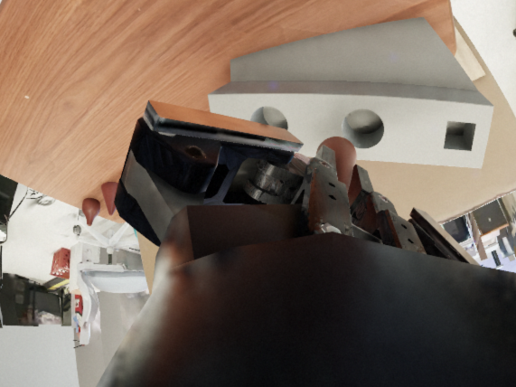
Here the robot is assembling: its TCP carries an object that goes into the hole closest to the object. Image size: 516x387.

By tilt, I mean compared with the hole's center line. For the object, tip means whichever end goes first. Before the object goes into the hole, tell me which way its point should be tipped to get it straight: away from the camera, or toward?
Toward
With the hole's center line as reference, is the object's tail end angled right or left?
right
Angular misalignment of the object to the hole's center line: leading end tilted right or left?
left
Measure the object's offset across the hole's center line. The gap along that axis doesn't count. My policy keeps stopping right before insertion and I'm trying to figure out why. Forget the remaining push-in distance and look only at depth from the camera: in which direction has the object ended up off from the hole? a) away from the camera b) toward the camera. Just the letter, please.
a
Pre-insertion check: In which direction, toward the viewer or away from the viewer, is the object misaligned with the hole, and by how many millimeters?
Away from the viewer, 8.0 mm
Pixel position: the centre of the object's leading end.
(336, 156)
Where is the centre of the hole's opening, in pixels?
(362, 129)
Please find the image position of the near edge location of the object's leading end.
(340, 136)
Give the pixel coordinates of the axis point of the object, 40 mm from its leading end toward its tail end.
(337, 177)
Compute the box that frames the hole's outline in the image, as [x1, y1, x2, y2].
[341, 108, 384, 148]
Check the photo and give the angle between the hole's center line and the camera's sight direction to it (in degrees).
22 deg
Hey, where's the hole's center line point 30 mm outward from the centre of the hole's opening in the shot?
(359, 147)
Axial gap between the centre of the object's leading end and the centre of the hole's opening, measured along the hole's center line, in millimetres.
33.9 mm
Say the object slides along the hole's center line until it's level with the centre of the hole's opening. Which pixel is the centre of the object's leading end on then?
(343, 135)
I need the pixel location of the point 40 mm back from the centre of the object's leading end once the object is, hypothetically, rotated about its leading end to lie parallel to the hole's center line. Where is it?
(324, 191)
